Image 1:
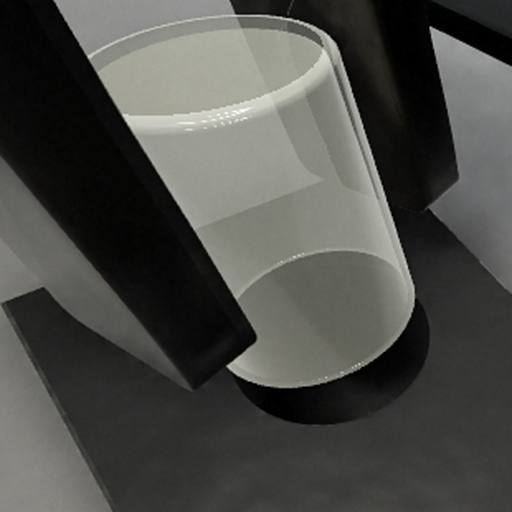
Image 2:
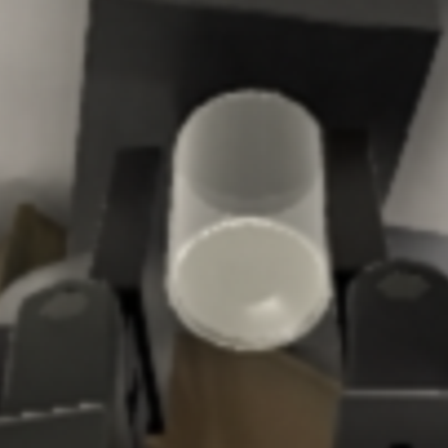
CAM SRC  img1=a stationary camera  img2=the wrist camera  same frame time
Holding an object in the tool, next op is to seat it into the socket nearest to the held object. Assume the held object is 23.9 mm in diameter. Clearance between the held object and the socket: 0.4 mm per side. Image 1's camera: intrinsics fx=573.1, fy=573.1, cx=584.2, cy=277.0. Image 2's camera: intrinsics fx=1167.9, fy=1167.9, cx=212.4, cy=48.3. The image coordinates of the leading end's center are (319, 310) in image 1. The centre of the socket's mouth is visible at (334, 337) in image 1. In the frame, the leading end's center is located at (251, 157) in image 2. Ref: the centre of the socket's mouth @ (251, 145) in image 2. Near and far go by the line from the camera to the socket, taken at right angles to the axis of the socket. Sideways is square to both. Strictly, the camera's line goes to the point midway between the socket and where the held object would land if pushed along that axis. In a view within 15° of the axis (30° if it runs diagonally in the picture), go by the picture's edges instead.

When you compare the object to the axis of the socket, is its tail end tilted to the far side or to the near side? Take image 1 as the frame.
Far side

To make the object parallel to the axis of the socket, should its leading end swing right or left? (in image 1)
Left

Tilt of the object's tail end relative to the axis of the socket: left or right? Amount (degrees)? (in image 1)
8° left

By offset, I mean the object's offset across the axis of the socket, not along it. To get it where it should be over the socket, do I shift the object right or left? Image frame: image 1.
right

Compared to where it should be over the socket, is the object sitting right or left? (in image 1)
left

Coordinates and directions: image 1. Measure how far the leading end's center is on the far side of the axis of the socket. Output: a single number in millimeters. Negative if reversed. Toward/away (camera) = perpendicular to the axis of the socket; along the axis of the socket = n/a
2
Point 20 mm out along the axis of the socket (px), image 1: (314, 242)
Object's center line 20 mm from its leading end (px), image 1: (261, 182)
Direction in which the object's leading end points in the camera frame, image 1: [-0.03, 0.70, 0.71]
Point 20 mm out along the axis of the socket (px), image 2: (253, 239)
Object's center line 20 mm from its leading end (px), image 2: (249, 230)
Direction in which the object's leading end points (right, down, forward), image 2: [0.04, -0.43, 0.90]
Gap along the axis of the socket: 5 mm
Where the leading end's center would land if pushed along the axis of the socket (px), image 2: (250, 136)
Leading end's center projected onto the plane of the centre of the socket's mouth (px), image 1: (324, 329)

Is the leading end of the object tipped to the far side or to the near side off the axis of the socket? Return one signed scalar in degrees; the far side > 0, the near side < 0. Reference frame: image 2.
14

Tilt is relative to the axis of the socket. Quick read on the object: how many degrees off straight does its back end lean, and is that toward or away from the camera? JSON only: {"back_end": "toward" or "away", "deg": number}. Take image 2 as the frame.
{"back_end": "toward", "deg": 14}
